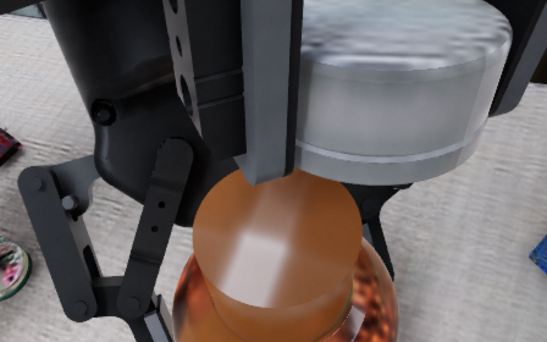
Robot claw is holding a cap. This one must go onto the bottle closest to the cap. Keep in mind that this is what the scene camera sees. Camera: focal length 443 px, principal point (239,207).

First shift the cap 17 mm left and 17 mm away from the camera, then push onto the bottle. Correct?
No. That move goes the wrong way. Swing the cap's top 2 degrees left and 15 degrees toward the camera, pivoting on its bottom. Move the cap 17 mm left and 17 mm toward the camera. Then push it straight on.
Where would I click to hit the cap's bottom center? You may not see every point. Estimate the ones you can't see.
(363,118)
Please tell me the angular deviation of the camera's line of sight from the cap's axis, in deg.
59 degrees
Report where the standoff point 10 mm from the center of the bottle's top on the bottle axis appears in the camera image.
(271,198)
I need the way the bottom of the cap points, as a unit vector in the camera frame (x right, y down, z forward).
[0.06, 0.74, 0.67]
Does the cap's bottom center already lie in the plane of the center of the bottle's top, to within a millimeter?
no
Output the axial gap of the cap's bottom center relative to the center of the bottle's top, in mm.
12 mm
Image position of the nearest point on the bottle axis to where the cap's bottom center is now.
(270,191)
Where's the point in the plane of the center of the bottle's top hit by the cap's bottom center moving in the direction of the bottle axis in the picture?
(357,159)
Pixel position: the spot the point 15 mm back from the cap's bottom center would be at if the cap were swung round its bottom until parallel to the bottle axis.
(372,54)
